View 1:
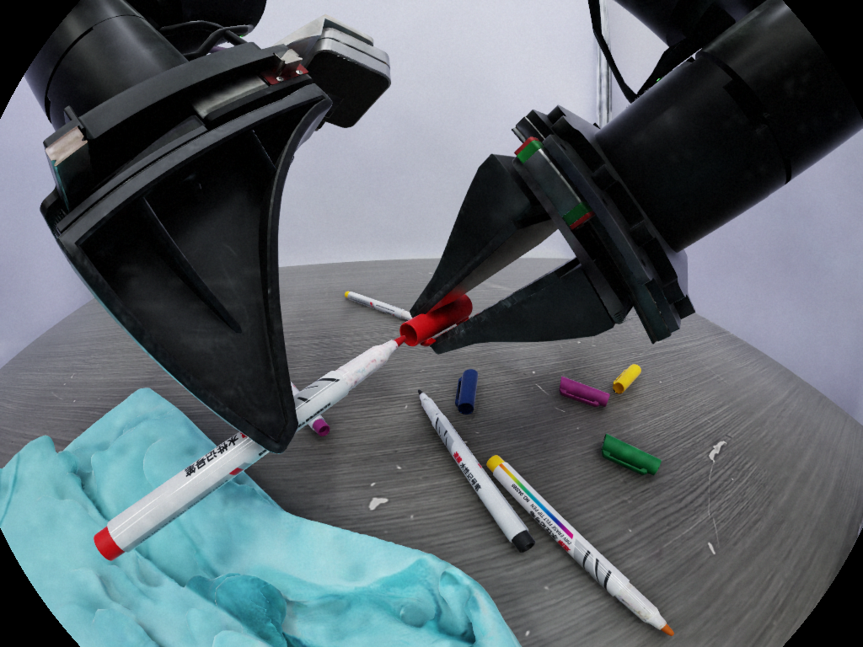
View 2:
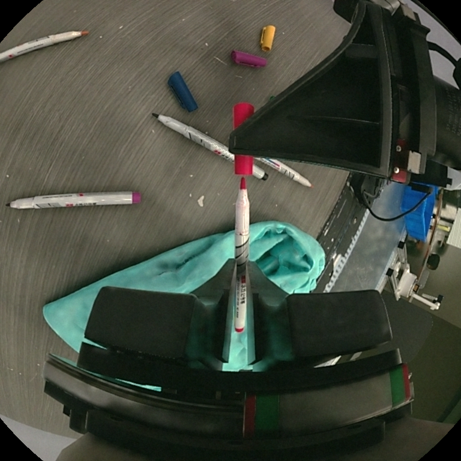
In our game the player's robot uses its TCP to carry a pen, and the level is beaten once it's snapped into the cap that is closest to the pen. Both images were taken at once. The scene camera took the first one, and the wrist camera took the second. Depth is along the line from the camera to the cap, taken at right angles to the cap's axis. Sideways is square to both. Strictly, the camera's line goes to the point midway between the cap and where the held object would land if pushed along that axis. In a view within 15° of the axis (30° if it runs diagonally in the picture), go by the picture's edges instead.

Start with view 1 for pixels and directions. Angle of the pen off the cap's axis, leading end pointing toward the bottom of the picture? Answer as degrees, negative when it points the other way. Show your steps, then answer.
Leading end at (405, 336)
50 mm back along its center line: (308, 404)
If it were straight, that would be at (302, 392)
The difference has a component of 13.6 px toward the bottom of the picture
At about 3.05 px/mm, that's 13.6 / 3.05 = 4.5 mm
Its back end leans asin(4.5 / 50) = 5° that way, so its leading end points toward the top of the picture
Final answer: -5
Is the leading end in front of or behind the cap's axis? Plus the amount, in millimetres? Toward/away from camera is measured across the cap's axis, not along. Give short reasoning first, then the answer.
View 1: leading end at (405, 336), cap at (408, 334)
View 2: leading end at (243, 177), cap at (243, 174)
Let g be the gap along the axis, d the offset away from view 1's camera, and s the offset downward in view 1
s ≈ 0.1 mm
In view 1 it looks 1.5 mm out along the axis: 0.77 g + 0.64 d = 1.5
In view 2 it looks -0.3 mm across the axis (right is positive): -0.99 d + 0.11 s = -0.3
Solving: g = 1.7 mm, d = 0.3 mm
Final answer: behind, 0.3 mm
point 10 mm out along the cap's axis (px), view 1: (391, 344)
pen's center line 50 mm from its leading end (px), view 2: (241, 250)
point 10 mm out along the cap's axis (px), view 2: (243, 190)
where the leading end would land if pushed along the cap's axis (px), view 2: (243, 174)
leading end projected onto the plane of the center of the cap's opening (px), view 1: (408, 335)
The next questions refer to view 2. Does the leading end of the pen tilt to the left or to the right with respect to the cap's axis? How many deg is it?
0 degrees
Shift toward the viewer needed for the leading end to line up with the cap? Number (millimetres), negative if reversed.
+0.2
